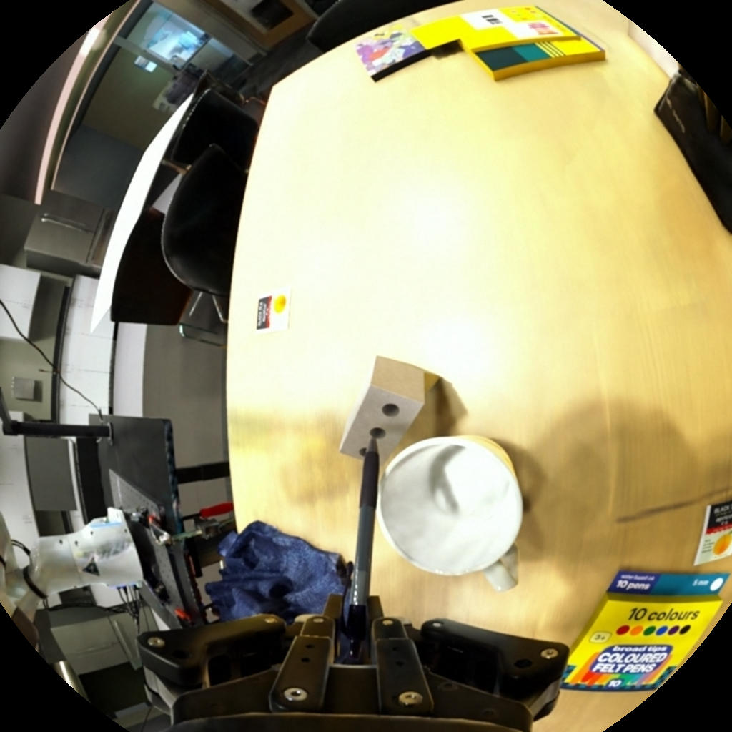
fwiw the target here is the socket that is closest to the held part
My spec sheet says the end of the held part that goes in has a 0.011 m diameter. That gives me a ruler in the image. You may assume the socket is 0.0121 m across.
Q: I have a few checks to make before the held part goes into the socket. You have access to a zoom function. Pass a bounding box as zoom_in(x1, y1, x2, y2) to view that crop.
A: zoom_in(330, 400, 430, 500)
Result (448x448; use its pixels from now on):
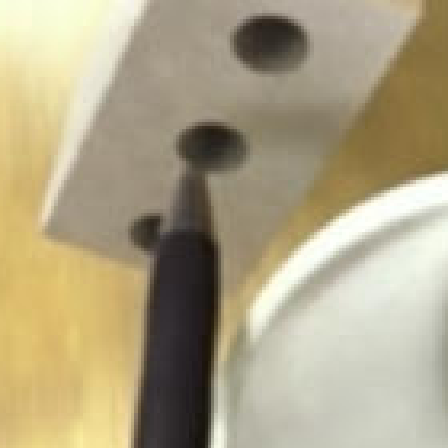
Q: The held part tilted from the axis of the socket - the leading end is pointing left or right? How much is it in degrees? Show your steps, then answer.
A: Leading end at (193, 171)
30 mm back along its center line: (179, 341)
If it were straight, that would be at (168, 327)
The difference has a component of 13.5 px right
At about 7.09 px/mm, that's 13.5 / 7.09 = 1.9 mm
Its rear end leans asin(1.9 / 30) = 4° that way, so its leading end points left
Answer: Left, 4 deg
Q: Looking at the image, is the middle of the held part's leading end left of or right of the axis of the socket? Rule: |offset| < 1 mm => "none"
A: Left
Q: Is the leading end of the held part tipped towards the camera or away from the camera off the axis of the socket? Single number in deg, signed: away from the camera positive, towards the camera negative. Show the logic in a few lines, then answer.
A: If it were straight, the held part would be seen about 48° from end-on
It's seen about 55° from end-on
Its rear end leans 55 - 48 = 7° away from the camera, so its leading end points towards the camera
Answer: -7
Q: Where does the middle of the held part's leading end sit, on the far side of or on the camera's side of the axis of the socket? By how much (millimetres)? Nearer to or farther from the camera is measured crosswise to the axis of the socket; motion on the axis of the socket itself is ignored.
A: Camera's side, 4.1 mm
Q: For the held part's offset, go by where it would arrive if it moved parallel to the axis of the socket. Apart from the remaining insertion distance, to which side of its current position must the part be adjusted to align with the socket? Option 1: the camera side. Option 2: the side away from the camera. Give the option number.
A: 2
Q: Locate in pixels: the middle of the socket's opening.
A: (212, 148)
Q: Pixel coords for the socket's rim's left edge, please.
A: (176, 142)
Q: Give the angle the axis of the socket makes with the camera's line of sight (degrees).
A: 47 deg
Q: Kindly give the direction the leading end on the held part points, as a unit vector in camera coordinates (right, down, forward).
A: [0.08, -0.65, 0.75]
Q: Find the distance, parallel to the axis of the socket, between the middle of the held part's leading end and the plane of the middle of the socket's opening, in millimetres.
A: 9.2 mm
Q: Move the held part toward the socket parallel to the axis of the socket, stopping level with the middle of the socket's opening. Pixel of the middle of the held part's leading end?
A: (200, 129)
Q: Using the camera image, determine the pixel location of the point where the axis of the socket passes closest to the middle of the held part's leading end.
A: (206, 191)
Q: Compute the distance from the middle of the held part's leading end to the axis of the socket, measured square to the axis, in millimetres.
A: 4.8 mm
